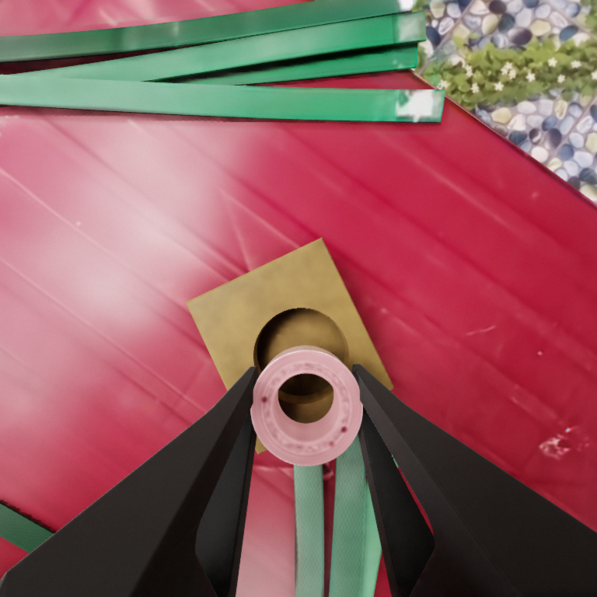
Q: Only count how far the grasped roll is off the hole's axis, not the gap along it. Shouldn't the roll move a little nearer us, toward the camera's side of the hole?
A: Yes
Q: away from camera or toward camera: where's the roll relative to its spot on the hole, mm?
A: away from camera, 16 mm
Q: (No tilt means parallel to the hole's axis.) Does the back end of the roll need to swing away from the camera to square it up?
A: Yes
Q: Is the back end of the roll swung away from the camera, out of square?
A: No
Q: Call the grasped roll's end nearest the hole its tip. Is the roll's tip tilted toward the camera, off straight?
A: No.
